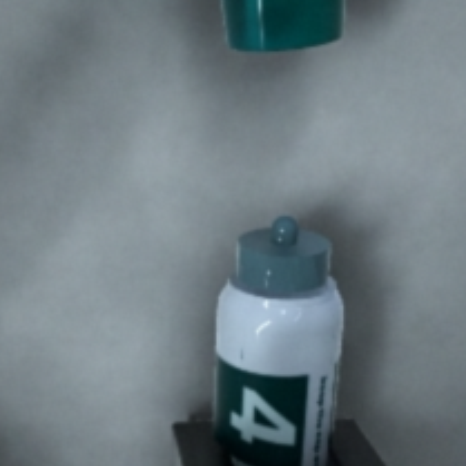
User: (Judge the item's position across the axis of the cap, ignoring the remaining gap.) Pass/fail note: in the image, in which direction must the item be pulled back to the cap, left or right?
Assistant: Right

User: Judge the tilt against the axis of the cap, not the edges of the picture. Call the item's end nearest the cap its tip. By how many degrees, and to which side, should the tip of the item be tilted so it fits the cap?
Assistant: 6° to the left
